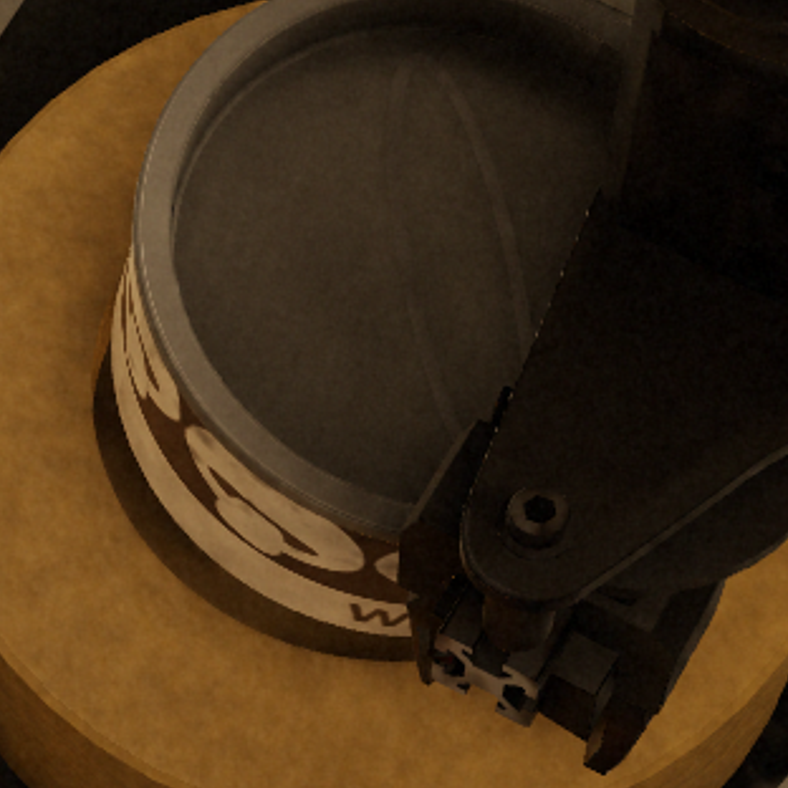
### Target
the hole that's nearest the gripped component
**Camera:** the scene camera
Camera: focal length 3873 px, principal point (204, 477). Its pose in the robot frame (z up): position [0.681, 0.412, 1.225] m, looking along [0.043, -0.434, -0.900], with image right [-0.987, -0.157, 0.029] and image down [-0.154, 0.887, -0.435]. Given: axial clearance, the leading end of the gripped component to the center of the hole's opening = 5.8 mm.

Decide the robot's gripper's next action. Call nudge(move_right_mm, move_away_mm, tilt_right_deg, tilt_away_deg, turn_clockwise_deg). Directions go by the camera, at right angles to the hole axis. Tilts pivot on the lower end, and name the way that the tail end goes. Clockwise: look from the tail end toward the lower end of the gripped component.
nudge(-1.0, -0.4, -7, 3, 0)
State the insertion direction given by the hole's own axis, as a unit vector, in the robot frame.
[0.00, 0.00, -1.00]
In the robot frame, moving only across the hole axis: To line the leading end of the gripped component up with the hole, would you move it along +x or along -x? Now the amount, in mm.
1.0 mm +x
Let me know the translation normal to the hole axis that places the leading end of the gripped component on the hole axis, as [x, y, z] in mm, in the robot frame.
[1.0, 0.4, 0.0]
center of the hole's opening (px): (386, 389)
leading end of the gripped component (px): (399, 363)
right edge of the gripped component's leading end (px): (681, 423)
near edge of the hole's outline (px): (343, 657)
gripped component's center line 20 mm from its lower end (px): (435, 287)
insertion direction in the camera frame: [-0.03, 0.43, 0.90]
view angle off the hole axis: 27°
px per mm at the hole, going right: 9.1
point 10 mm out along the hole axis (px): (392, 347)
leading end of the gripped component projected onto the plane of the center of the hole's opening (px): (395, 388)
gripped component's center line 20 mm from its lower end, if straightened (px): (414, 275)
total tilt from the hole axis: 7°
